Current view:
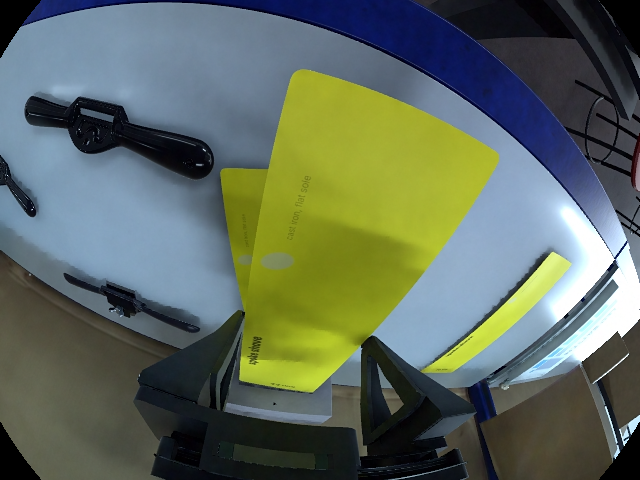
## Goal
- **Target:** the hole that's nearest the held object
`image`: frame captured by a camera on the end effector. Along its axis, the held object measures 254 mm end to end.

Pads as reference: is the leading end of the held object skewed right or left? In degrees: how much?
0°
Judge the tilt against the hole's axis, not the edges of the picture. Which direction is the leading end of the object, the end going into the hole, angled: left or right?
left
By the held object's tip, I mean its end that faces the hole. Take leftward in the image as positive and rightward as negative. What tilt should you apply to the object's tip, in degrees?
-3°
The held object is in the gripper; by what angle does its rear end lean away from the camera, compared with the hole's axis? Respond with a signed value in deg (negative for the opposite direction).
-2
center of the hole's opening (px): (276, 388)
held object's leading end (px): (276, 387)
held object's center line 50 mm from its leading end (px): (284, 372)
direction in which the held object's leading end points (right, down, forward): [-0.29, 0.73, 0.62]
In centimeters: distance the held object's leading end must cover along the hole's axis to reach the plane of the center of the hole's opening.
Can't tell exactly at this size: about 0.00 to 1.60 cm. A closer look would help.
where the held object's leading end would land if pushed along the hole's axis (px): (275, 388)
